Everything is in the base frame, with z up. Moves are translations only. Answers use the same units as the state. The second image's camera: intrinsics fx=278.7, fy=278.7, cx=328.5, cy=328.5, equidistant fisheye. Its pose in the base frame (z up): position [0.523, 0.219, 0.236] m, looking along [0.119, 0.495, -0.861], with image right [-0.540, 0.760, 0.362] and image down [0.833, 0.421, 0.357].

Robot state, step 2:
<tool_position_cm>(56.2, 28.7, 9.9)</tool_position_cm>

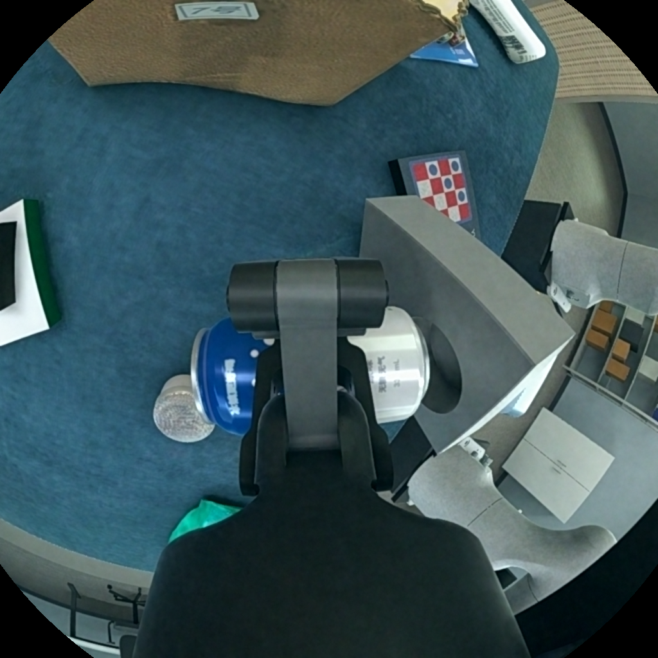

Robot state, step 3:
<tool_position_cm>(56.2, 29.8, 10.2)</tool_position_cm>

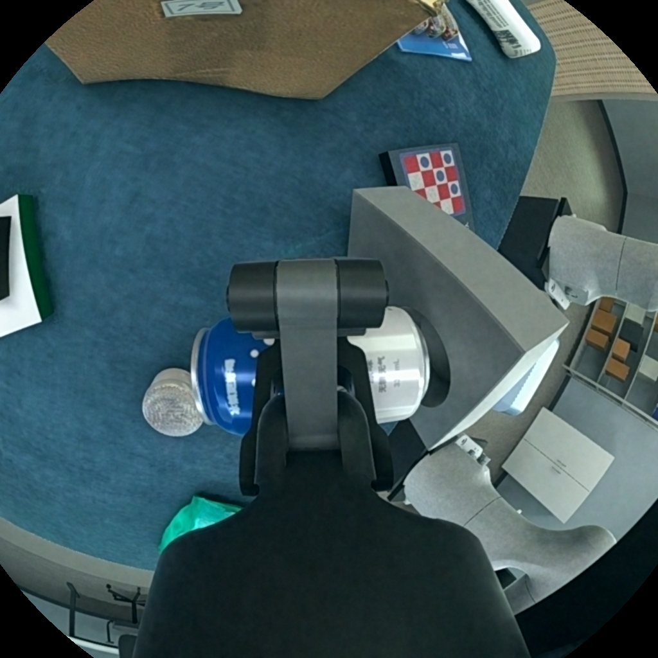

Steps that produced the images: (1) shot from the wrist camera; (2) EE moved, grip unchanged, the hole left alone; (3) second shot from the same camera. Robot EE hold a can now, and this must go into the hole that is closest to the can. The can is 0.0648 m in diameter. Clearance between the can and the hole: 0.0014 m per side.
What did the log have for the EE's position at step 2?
(56.2, 28.7, 9.9)
